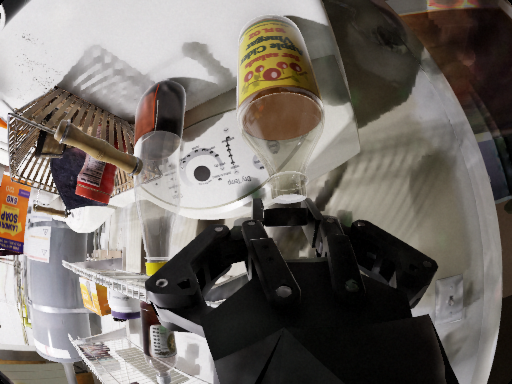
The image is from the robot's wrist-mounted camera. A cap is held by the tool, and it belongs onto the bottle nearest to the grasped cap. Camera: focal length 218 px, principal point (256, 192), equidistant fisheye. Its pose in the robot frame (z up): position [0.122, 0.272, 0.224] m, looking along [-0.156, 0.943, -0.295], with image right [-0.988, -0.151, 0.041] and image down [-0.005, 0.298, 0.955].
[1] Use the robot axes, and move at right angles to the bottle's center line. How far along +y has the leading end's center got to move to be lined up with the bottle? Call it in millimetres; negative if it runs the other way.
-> -5.4
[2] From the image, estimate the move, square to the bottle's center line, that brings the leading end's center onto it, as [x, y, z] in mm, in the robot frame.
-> [-1.6, -5.4, 0.0]
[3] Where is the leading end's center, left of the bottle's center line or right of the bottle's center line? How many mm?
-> left, 3.1 mm
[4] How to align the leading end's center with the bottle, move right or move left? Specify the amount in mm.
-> right, 3.1 mm
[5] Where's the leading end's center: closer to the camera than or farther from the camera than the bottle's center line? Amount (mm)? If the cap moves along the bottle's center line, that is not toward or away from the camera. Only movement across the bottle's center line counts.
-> Hard to tell from this view: somewhere between 3.0 mm closer and 9.0 mm farther. I'd look again from closer, or from another side.
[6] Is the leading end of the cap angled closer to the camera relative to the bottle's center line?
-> yes
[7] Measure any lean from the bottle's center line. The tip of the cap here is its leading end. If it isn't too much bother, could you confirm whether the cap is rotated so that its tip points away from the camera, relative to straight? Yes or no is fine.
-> No
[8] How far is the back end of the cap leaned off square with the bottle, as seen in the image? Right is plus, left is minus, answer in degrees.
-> -3°
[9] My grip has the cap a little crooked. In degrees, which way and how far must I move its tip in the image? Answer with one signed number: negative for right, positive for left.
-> 3°
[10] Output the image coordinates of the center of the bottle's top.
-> (289, 199)
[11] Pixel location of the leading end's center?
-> (285, 209)
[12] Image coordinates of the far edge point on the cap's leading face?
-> (285, 211)
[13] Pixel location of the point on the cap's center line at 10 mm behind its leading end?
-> (285, 223)
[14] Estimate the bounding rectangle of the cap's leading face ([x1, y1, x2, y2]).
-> [263, 207, 307, 211]
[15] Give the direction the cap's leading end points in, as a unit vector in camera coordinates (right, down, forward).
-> [-0.02, -0.99, 0.17]
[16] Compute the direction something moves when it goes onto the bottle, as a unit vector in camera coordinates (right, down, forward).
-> [-0.04, -0.95, 0.30]
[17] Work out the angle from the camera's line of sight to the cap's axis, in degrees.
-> 85 degrees
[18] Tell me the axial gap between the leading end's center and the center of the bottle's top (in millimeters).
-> 5.8 mm
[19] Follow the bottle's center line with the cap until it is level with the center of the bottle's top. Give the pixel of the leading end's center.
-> (284, 201)
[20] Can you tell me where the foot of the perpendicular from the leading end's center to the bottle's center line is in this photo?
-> (289, 207)
